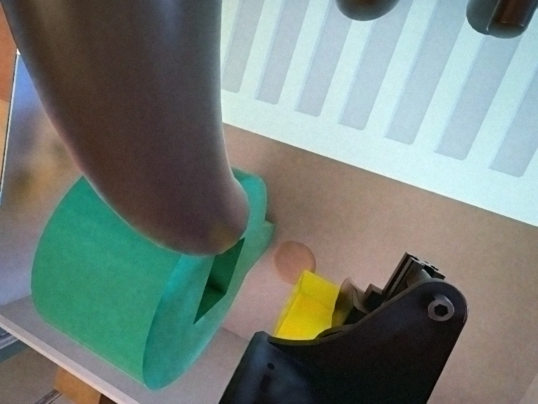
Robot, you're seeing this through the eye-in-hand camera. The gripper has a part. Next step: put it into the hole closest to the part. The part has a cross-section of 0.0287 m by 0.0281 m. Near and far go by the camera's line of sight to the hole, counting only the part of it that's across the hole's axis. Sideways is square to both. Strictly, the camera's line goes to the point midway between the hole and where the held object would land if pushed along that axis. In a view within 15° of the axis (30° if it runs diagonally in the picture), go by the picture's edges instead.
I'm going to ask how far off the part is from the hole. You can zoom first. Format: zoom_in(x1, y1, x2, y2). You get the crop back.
zoom_in(100, 110, 350, 360)
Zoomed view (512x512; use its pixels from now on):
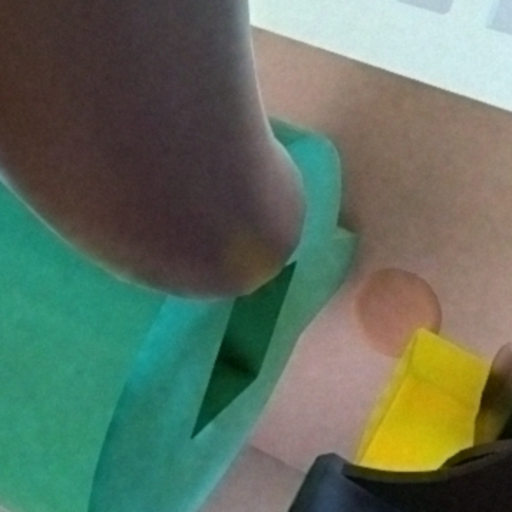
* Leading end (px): [385, 398]
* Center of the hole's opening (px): [248, 342]
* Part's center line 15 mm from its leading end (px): [445, 432]
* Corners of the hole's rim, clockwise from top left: [236, 295], [298, 259], [257, 377], [189, 441]
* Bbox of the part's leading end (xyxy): [345, 324, 418, 486]
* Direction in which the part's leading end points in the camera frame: [-0.88, -0.45, 0.13]
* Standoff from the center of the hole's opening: 33.5 mm
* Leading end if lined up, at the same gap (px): [380, 406]
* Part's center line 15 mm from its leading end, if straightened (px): [447, 429]
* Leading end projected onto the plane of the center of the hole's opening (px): [256, 336]
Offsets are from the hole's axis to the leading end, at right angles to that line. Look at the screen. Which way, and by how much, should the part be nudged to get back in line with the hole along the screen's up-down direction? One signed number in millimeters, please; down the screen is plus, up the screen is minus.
+1.9 mm
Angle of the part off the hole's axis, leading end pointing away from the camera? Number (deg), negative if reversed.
-7
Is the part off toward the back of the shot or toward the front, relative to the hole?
Toward the back
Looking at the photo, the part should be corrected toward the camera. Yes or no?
Yes
